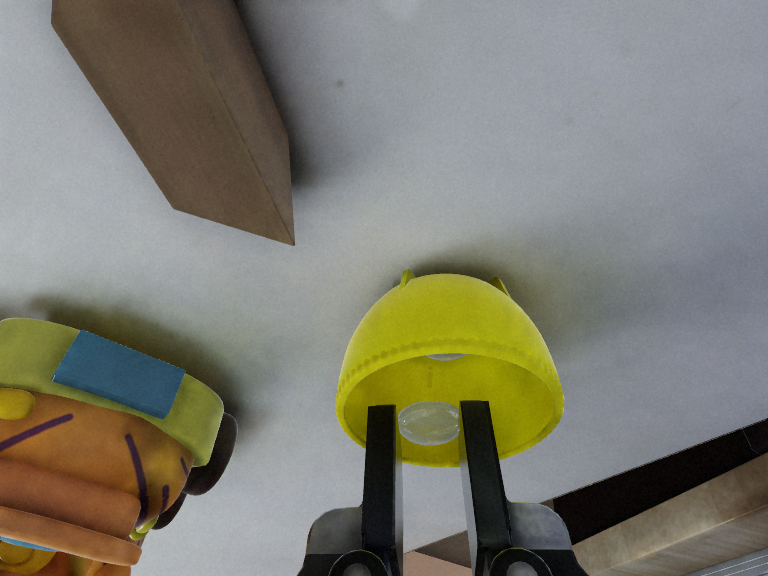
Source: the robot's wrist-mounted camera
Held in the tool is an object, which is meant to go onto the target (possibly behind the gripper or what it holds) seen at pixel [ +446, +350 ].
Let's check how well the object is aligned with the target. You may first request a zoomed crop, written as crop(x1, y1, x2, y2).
crop(370, 310, 550, 490)
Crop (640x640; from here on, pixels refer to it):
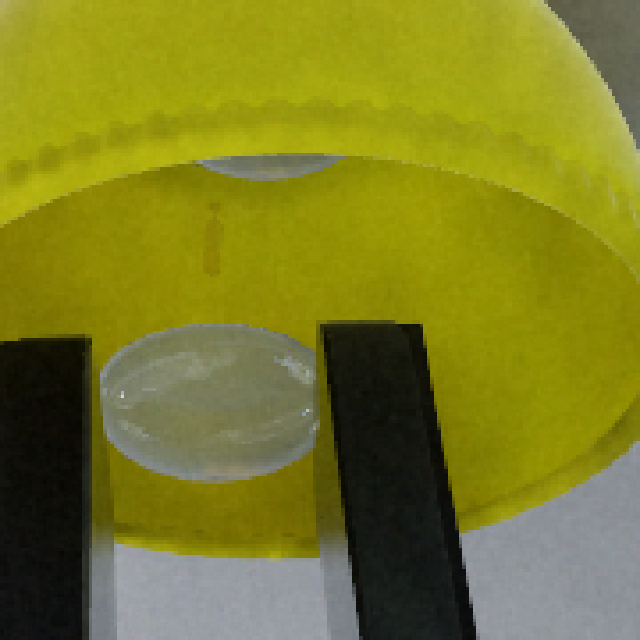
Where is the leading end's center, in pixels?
(214, 369)
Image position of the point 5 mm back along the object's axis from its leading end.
(217, 430)
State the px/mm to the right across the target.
12.0
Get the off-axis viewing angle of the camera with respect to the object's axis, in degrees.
65
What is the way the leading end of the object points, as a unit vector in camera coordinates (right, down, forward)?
[0.02, -0.78, 0.63]
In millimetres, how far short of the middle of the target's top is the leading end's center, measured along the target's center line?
19 mm
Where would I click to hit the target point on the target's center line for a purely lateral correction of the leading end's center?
(286, 339)
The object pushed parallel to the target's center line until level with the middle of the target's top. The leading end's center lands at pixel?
(206, 173)
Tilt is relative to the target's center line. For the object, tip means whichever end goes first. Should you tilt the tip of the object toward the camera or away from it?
away
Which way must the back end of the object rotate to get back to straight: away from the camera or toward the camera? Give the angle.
Toward the camera, 6°
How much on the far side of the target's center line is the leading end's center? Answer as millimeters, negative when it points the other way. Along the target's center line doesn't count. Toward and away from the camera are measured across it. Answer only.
4
